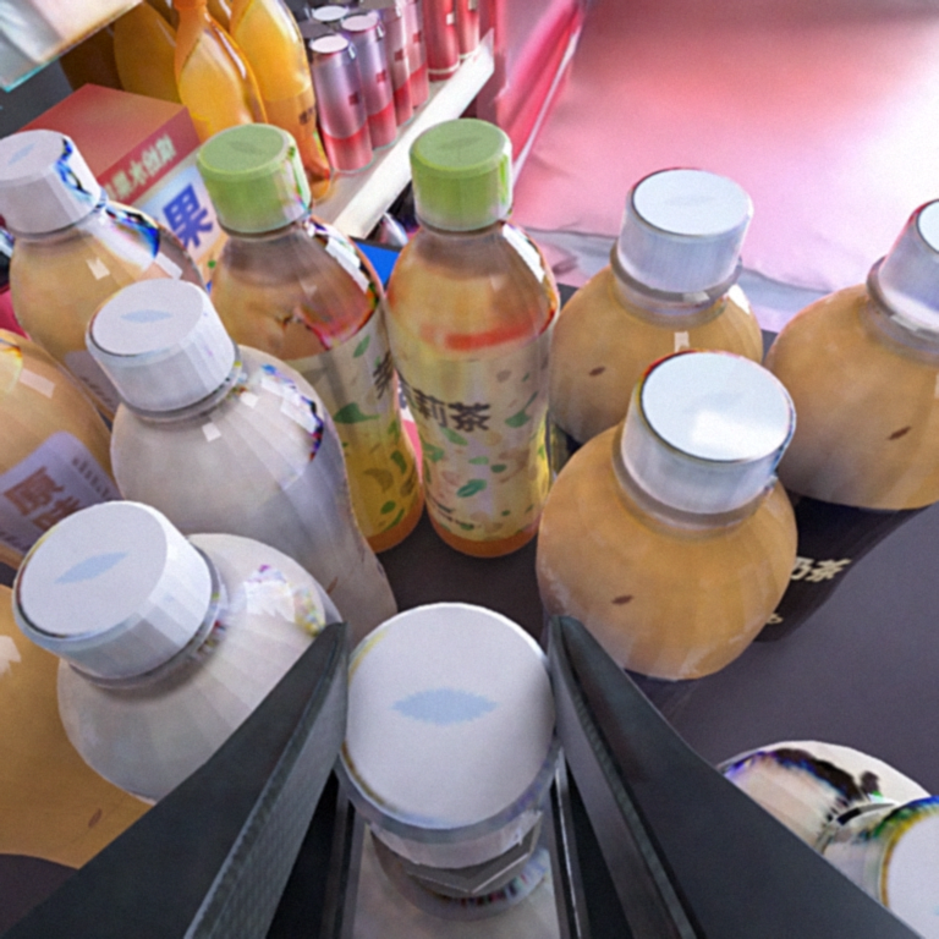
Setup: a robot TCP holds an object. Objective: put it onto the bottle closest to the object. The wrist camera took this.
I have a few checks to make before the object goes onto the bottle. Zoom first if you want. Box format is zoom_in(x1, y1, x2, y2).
zoom_in(240, 549, 630, 939)
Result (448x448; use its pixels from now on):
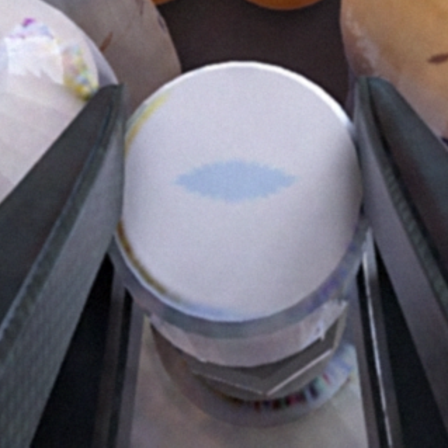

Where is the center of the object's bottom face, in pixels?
(244, 229)

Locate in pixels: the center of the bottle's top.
(254, 278)

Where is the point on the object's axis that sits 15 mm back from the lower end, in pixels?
(236, 190)

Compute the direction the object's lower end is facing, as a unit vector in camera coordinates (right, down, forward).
[0.04, 0.63, 0.78]

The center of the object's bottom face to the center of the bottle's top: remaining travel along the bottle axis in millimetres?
Can't tell exactly from nearly end-on: about 0 to 13 mm. A side view would settle it.

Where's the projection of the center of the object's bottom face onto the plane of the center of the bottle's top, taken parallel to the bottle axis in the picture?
(246, 238)

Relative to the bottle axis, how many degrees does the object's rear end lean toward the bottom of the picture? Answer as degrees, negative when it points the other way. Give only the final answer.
-5

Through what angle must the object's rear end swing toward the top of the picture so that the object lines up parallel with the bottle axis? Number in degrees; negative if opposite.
-5

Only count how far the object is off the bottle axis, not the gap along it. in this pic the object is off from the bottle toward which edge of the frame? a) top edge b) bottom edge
a

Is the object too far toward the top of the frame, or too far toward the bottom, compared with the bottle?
Too far toward the top
